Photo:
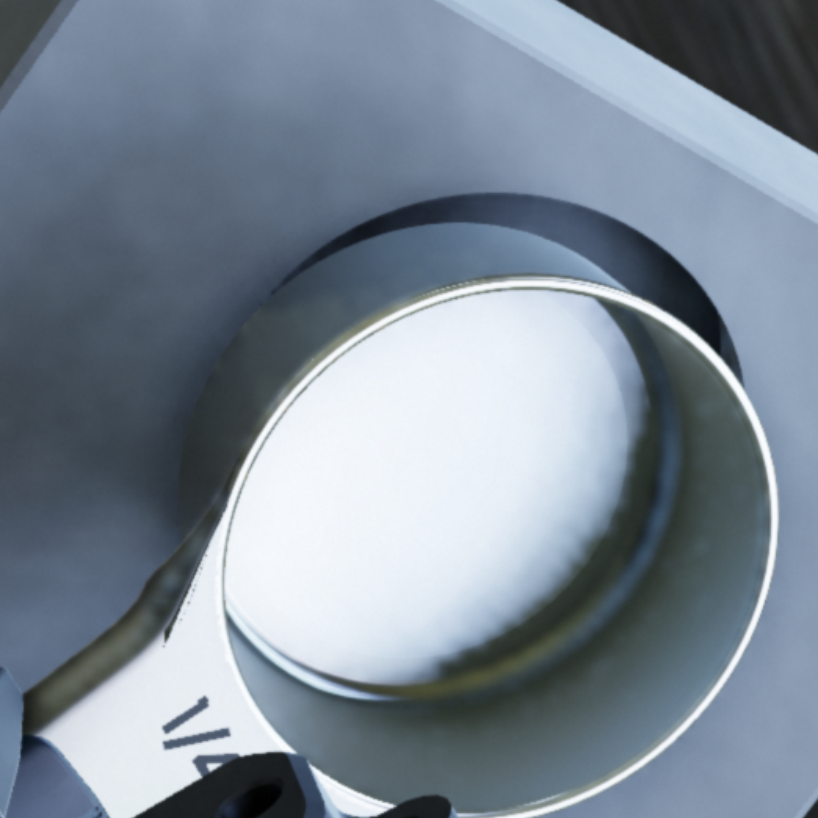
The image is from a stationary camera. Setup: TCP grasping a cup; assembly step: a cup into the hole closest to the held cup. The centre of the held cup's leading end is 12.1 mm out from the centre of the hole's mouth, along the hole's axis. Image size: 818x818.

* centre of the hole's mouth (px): (479, 437)
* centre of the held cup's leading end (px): (427, 463)
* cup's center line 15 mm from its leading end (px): (469, 517)
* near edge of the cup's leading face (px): (363, 234)
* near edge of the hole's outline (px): (417, 203)
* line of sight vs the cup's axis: 28°
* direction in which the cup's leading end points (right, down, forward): [-0.30, -0.33, 0.89]
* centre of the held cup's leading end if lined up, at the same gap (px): (494, 491)
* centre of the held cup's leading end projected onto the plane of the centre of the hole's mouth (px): (413, 410)

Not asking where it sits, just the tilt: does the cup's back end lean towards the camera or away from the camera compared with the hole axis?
towards

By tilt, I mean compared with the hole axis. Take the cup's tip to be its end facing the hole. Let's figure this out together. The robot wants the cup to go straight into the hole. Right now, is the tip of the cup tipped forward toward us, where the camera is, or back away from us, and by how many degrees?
Back away from us, 3 degrees.

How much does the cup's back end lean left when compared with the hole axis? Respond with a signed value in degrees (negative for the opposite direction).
-11

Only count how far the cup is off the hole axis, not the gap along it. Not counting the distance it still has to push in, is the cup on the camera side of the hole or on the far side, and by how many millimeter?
On the camera side, 5.2 mm.
